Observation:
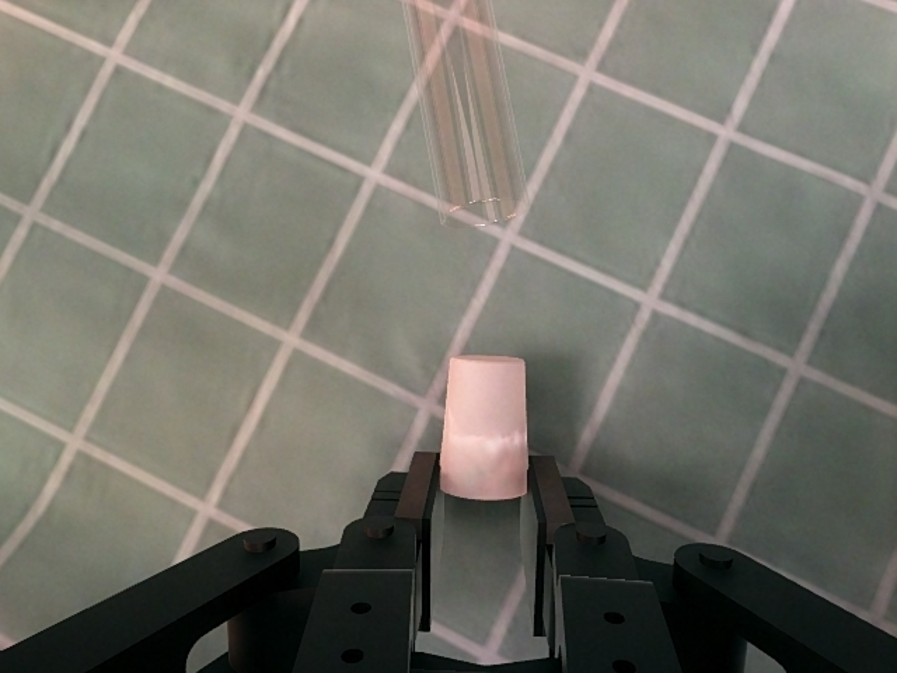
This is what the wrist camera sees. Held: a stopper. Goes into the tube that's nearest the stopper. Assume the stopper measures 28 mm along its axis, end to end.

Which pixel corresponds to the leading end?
(487, 357)
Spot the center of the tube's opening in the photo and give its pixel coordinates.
(485, 215)
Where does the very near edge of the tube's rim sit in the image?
(484, 203)
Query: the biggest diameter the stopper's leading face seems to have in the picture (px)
75 px
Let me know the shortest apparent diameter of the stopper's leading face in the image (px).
5 px
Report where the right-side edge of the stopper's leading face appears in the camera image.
(525, 359)
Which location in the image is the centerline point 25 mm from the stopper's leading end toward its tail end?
(483, 474)
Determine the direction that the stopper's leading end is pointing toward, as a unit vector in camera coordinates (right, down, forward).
[0.03, -1.00, -0.04]
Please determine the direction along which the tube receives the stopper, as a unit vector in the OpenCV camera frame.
[-0.17, -0.98, 0.10]
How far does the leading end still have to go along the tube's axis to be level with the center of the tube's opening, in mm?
30.6 mm
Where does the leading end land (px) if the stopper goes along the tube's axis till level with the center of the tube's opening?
(462, 219)
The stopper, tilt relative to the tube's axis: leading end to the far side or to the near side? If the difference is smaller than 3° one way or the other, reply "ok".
near side
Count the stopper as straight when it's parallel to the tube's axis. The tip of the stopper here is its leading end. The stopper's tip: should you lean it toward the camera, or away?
away
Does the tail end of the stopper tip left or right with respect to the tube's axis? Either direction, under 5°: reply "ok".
left
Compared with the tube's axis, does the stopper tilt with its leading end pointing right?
yes
